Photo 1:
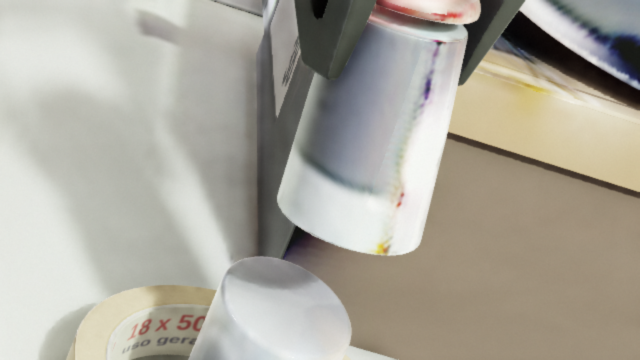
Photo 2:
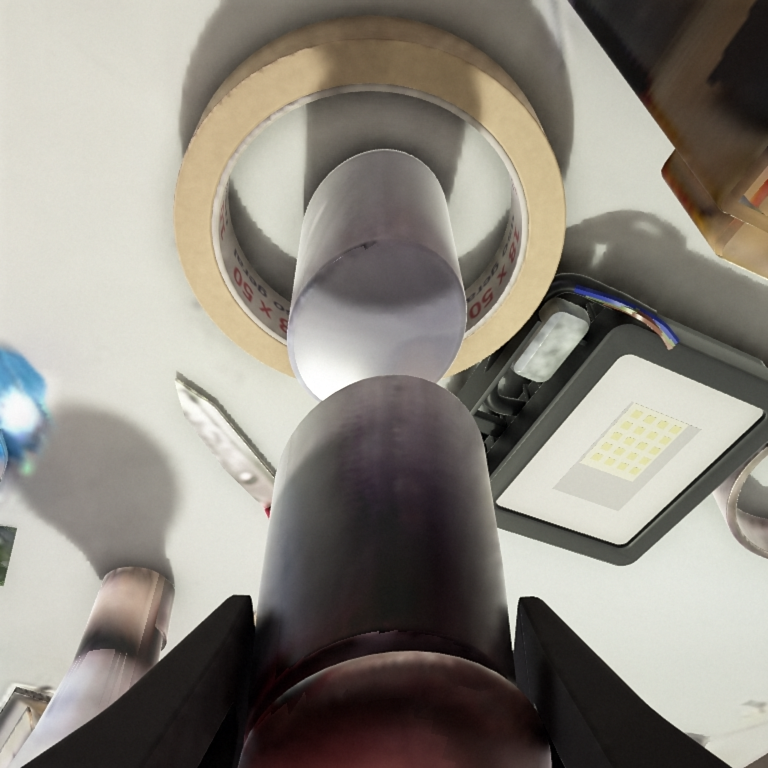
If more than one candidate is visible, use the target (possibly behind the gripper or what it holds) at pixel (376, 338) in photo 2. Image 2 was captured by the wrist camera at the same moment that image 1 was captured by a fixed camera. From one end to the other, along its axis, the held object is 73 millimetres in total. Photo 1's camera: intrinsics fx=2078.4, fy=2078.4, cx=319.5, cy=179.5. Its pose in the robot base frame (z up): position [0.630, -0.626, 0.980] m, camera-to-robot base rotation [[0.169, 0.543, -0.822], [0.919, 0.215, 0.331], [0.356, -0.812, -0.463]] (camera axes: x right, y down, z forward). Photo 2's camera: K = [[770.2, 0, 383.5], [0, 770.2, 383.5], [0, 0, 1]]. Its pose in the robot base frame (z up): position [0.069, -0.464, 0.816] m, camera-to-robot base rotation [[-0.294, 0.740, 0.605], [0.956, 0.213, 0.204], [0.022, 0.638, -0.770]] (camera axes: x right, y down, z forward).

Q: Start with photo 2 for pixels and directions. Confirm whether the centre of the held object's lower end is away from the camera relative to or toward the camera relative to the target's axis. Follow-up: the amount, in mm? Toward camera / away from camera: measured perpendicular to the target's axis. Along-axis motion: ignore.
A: 8 mm away
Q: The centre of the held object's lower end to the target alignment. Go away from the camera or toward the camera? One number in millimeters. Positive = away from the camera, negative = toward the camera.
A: -8
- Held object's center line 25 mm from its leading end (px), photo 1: x=371, y=132
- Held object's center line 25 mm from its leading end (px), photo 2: x=379, y=573
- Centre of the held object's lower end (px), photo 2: x=378, y=486
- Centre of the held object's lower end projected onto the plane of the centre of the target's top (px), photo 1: x=300, y=324
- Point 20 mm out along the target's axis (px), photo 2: x=377, y=396
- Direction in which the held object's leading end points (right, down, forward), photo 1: [-0.24, 0.92, 0.31]
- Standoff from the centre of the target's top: 37 mm
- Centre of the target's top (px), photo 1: x=288, y=305
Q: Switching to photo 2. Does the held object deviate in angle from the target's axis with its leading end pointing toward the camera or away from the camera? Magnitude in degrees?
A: 13 degrees away
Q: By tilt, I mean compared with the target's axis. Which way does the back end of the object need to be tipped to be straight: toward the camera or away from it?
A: The back end needs to be tipped away from the camera.
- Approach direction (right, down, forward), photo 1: [-0.36, 0.81, 0.46]
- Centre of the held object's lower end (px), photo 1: x=348, y=218
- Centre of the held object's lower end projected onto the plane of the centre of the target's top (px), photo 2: x=376, y=368
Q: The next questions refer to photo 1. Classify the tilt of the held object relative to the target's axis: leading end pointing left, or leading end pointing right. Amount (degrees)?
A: 9 degrees right
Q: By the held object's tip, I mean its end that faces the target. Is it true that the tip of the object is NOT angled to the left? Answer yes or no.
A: yes
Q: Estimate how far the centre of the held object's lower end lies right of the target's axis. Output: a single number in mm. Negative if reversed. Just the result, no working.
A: 5
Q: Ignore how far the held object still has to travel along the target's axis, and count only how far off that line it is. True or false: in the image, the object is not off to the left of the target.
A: True
